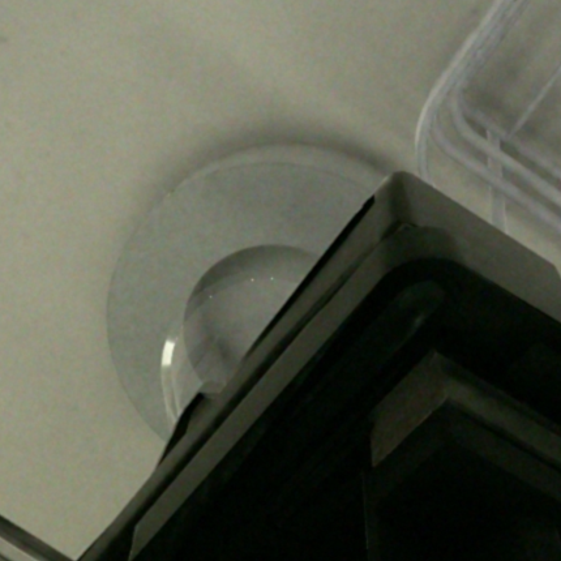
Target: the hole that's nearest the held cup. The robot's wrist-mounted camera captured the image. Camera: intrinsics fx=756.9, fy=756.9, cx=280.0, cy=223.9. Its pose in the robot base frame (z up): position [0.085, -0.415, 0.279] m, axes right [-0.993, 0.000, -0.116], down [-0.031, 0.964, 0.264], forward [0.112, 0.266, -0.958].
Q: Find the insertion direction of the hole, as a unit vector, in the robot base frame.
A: [0.00, 0.00, -1.00]

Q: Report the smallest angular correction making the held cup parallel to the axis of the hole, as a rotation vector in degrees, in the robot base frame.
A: [-1, 13, 0]

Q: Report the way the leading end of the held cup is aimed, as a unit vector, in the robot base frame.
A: [0.23, 0.02, -0.97]

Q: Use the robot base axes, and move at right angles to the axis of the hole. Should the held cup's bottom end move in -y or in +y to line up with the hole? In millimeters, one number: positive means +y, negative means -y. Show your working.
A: Move right ≈ 0.4 mm, along [-0.96, 0.27, 0.00]
Move away from the camera ≈ -0.1 mm, along [0.27, 0.96, 0.00]
y: 0.4 × 0.27 + -0.1 × 0.96 = 0.0 mm
Final answer: 0.0

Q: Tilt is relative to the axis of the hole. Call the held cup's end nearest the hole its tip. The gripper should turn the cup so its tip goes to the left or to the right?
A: So the tip goes to the right.

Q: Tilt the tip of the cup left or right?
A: Right

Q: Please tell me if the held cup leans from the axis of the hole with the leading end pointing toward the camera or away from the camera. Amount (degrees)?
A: away, 5 degrees

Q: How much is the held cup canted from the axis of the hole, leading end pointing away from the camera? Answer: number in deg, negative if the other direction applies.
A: 5

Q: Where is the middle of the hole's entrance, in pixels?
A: (276, 335)

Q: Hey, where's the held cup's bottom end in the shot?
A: (265, 367)

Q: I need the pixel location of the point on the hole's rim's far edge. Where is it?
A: (252, 416)

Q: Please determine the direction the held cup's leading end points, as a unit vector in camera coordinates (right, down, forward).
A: [-0.12, -0.25, 0.96]

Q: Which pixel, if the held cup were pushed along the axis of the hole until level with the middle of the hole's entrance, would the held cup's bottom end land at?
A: (275, 335)
